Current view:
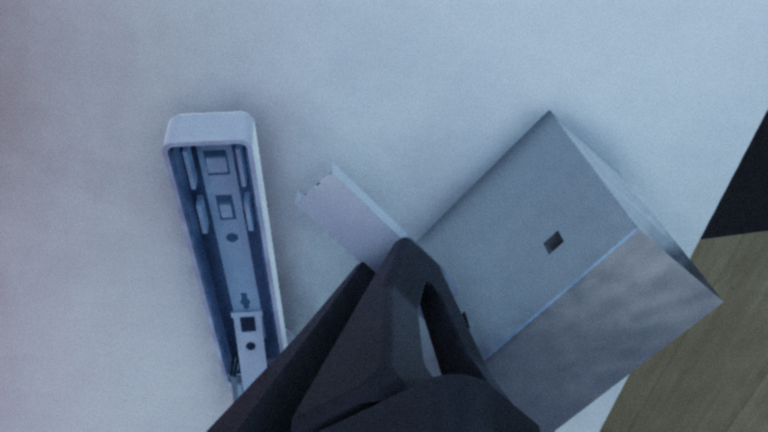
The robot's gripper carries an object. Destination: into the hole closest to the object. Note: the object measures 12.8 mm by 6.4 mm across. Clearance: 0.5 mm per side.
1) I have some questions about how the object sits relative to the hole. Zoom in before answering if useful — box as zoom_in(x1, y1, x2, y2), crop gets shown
zoom_in(260, 132, 560, 432)
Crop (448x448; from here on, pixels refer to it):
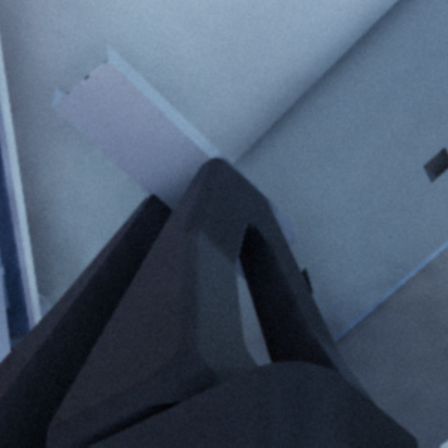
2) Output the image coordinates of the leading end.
[268, 250]
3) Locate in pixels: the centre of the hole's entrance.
[284, 302]
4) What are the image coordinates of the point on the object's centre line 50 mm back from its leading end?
[84, 79]
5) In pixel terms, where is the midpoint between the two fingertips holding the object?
[205, 198]
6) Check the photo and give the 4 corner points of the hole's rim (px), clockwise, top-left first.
[257, 311], [305, 267], [313, 293], [263, 337]
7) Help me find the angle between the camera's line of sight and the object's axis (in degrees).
56.8°
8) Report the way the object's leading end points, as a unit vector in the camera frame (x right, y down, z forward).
[0.65, 0.63, 0.42]
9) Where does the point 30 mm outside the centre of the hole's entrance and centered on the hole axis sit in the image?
[165, 227]
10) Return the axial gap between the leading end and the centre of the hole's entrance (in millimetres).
9.6 mm
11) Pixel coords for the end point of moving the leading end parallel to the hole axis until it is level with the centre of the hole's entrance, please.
[303, 273]
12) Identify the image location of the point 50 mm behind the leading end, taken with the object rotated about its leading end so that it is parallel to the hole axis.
[54, 110]
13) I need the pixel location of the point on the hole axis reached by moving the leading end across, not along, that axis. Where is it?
[248, 279]
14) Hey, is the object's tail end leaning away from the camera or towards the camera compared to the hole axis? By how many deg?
towards, 2.7°
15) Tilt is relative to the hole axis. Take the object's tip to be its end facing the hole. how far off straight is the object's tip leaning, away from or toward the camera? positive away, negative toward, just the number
+2.7°
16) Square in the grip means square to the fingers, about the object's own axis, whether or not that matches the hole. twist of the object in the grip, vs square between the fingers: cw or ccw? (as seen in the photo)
ccw
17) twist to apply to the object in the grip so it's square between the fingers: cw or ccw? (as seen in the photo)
cw
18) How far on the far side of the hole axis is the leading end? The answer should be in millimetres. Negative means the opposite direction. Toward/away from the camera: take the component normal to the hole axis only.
-0.4
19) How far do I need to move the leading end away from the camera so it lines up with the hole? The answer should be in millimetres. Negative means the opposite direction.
0.4
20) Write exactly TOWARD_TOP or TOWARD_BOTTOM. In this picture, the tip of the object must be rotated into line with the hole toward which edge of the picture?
TOWARD_TOP
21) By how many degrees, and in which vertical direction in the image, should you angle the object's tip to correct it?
8.1° up
